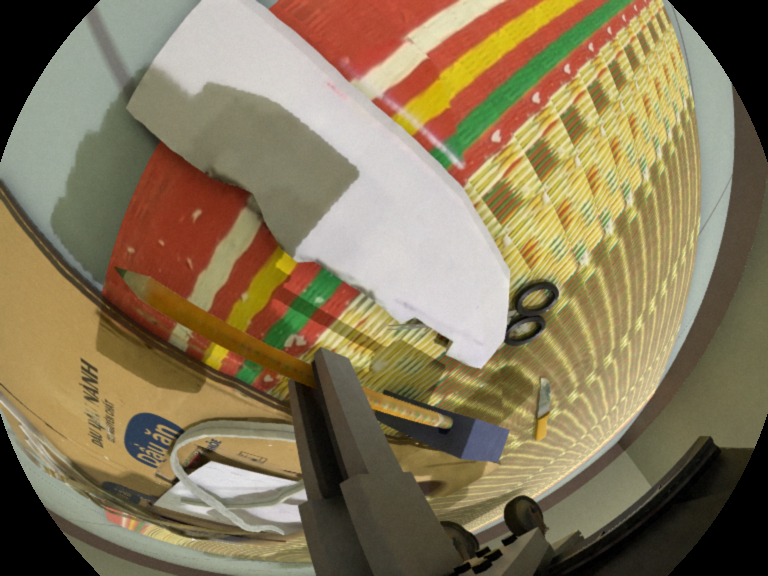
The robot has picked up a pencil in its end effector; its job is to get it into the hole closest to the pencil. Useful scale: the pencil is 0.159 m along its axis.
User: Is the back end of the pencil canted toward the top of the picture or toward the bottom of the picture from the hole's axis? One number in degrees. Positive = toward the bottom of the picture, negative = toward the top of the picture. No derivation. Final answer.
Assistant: 1

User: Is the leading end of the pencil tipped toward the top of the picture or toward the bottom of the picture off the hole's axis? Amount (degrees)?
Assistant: Up, 1°

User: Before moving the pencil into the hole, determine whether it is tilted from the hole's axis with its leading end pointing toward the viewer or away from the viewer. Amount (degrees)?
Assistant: 0°

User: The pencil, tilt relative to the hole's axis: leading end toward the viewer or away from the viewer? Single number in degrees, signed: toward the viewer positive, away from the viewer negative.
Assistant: 0

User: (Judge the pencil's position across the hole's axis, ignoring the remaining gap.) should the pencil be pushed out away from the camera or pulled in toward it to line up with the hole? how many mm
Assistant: pushed out away from the camera, 3.5 mm

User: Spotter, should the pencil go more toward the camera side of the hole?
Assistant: No
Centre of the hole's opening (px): [444, 427]
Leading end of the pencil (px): [448, 423]
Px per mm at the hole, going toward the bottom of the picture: 1.8
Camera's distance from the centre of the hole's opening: 16.1 cm
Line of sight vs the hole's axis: 35°
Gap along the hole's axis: 2.7 mm
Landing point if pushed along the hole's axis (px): [451, 423]
